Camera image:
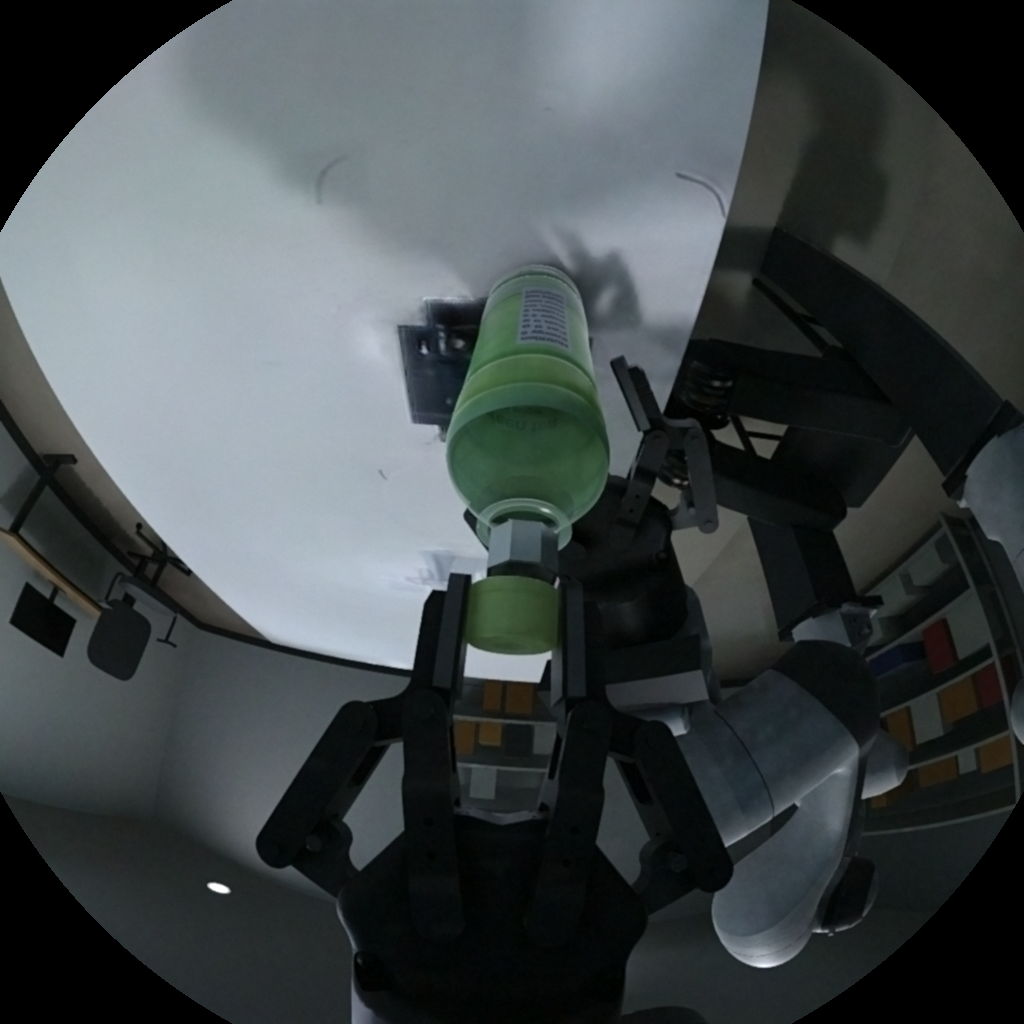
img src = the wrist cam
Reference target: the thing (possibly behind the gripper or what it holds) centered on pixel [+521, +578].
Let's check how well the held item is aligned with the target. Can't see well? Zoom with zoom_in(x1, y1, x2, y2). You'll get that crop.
zoom_in(460, 540, 590, 670)
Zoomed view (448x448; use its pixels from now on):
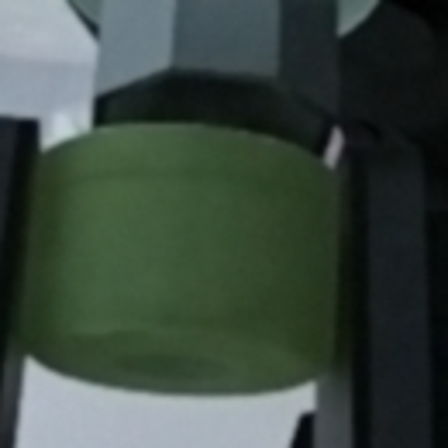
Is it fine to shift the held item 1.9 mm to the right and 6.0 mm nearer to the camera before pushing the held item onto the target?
No. Tilt the held item's rear end 6 deg nearer to the camera, pivoting on its leading end. Then make that move, and push it straight on.
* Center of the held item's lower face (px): (187, 183)
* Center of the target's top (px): (211, 133)
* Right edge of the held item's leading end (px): (340, 192)
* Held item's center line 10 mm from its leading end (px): (180, 284)
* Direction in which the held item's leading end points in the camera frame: [0.07, -0.85, 0.53]
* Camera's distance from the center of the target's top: 12.8 cm
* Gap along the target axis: 2.4 mm
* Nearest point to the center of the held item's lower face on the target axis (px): (209, 155)
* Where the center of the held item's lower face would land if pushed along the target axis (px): (188, 161)
